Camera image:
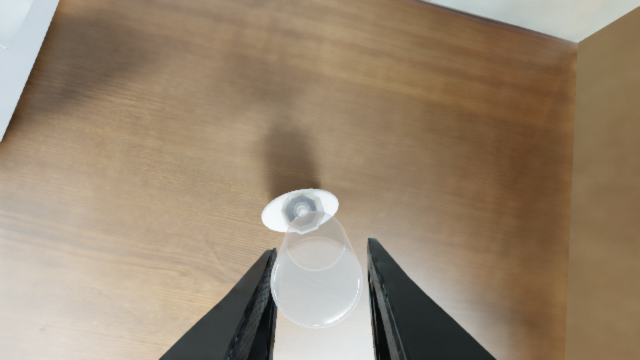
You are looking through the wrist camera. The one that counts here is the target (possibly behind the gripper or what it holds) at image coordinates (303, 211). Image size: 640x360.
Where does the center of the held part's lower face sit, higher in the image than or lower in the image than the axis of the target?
Lower

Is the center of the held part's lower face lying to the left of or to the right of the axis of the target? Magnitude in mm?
Right, 5.9 mm

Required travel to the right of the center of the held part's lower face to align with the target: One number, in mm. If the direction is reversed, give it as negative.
-5.9

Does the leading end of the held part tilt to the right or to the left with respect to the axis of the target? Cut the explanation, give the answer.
Right

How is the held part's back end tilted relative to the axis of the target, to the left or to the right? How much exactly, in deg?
Left, 4 degrees

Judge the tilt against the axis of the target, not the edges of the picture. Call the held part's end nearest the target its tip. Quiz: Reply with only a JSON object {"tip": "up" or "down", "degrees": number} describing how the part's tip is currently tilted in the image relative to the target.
{"tip": "up", "degrees": 8}
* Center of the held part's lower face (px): (315, 241)
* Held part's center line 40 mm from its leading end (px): (316, 275)
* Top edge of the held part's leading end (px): (315, 210)
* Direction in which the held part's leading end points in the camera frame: [-0.03, -0.03, 1.00]

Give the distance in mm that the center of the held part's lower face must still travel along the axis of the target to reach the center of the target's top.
Unclear from nearly end-on: probably 5 to 19 mm. A look from the side would settle it.
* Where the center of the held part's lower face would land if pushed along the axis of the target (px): (313, 237)
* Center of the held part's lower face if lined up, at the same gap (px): (304, 212)
